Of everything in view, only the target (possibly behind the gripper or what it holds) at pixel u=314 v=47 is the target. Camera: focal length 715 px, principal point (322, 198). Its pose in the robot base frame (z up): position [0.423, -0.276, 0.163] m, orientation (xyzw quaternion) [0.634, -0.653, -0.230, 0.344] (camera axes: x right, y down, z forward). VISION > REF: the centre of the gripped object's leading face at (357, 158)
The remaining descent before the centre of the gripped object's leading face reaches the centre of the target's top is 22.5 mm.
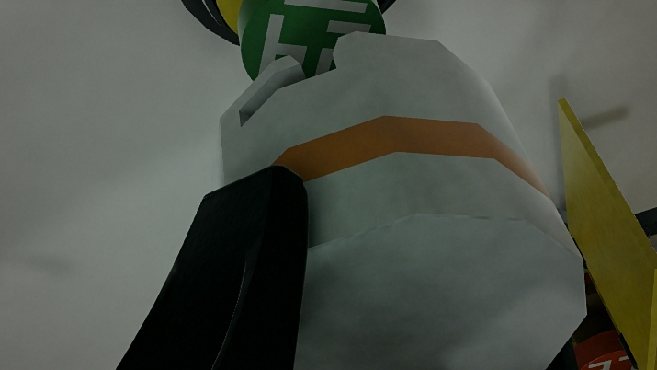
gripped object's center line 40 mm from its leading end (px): (397, 304)
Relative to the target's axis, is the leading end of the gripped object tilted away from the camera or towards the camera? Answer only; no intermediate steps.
away
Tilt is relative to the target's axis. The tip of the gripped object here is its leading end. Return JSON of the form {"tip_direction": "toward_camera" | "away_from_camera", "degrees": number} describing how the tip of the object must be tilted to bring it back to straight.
{"tip_direction": "toward_camera", "degrees": 3}
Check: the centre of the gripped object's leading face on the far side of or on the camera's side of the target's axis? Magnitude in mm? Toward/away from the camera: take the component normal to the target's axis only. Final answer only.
far side, 14.6 mm
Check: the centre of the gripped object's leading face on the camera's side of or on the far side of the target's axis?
far side
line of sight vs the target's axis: 37°
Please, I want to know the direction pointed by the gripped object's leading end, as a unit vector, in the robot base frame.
[-0.06, -0.01, -1.00]
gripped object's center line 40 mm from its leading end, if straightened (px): (398, 311)
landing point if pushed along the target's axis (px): (339, 92)
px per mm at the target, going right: 4.5
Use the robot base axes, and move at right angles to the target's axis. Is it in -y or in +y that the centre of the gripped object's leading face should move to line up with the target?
+y
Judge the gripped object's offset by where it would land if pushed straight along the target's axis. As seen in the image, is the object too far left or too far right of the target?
Too far right
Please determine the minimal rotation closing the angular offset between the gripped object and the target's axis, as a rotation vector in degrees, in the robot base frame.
[1, -3, 0]
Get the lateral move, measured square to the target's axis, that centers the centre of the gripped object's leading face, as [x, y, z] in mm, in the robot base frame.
[13.4, 6.4, 0.0]
